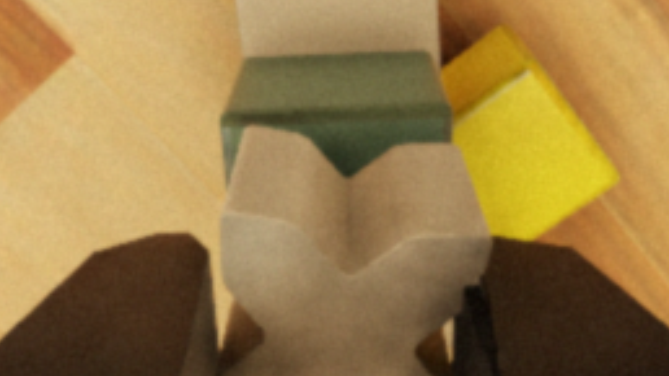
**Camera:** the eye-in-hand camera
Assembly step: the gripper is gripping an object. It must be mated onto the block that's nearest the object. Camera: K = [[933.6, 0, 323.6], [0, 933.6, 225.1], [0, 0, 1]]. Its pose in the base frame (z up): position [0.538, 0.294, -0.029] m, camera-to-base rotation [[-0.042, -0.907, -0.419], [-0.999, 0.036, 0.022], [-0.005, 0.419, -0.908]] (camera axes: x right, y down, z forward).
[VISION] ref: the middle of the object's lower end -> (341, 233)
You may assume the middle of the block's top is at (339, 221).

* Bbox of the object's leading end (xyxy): [231, 122, 461, 333]
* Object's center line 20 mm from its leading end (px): (342, 319)
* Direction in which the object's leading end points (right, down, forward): [0.01, -0.42, 0.91]
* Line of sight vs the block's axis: 25°
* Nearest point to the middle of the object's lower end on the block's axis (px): (340, 256)
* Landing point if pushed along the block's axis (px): (340, 200)
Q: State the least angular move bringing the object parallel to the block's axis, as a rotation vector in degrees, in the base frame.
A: [0, 0, 0]
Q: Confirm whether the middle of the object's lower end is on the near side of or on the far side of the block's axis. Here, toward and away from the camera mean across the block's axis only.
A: Near side
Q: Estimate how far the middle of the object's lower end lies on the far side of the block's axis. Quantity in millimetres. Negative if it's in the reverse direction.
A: -3
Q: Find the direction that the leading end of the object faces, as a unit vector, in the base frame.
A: [0.00, -0.01, -1.00]
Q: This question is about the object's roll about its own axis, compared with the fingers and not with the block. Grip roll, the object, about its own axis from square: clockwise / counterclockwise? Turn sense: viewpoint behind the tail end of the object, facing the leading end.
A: Clockwise
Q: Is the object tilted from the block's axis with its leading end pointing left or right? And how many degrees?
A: 0°
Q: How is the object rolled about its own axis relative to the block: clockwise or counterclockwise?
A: Clockwise
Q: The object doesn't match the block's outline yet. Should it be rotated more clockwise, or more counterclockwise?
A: It should be rotated more counterclockwise.
